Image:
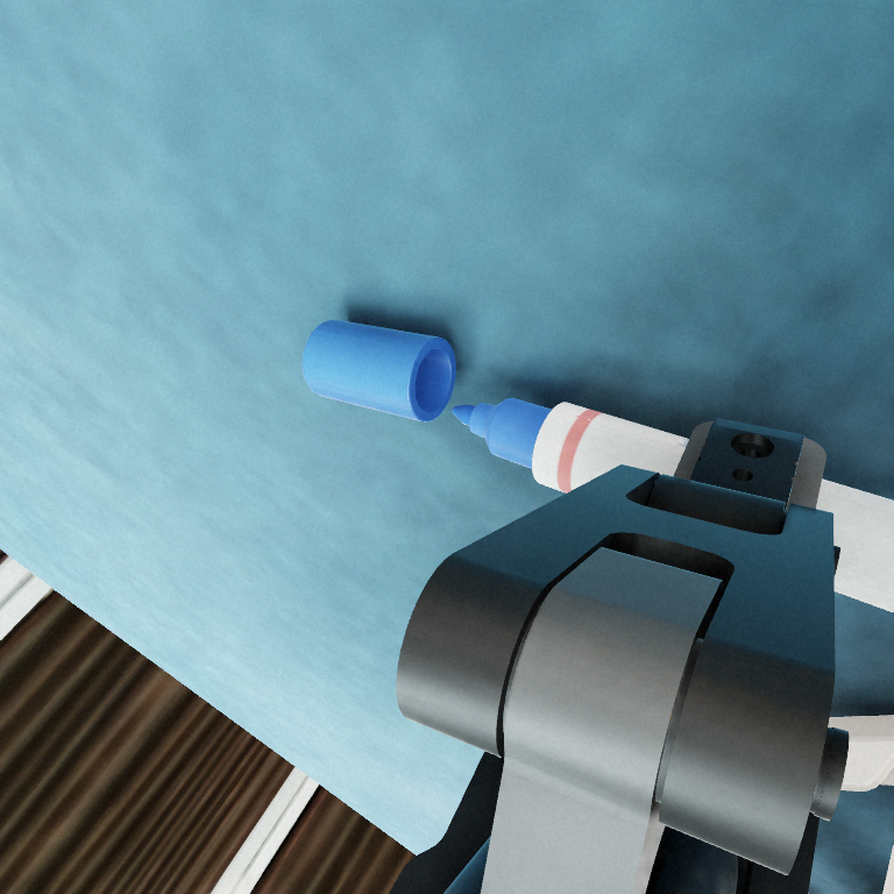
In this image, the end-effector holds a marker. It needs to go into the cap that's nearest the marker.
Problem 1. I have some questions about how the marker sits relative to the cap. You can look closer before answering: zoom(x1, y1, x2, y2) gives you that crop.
zoom(320, 260, 550, 490)
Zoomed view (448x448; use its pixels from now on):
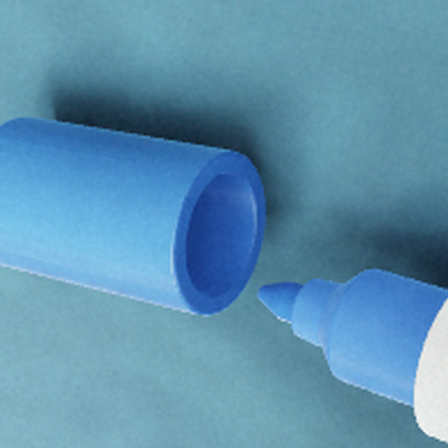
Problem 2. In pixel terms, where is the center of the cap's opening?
(222, 234)
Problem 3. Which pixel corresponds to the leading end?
(260, 292)
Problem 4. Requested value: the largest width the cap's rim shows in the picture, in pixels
124
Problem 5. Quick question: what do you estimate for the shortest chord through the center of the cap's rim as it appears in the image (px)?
65
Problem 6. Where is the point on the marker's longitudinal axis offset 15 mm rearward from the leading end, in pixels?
(370, 328)
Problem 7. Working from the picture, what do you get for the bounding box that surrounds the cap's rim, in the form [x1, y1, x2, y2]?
[187, 173, 255, 295]
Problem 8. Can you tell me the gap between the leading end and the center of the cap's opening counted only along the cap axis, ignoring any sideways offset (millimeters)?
2.5
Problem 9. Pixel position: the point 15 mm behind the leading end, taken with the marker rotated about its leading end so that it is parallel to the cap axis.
(374, 318)
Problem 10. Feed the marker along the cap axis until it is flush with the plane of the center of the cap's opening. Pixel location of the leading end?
(242, 287)
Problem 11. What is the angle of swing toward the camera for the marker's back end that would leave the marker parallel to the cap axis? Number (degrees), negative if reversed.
-1
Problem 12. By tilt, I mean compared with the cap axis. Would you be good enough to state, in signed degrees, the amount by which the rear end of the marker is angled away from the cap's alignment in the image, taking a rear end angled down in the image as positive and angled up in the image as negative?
+5°
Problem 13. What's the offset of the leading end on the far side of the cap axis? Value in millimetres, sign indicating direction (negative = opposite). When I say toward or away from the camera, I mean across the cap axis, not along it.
+6.8
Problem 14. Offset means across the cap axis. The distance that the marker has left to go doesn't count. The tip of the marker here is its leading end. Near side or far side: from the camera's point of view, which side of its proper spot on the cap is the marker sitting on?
Far side
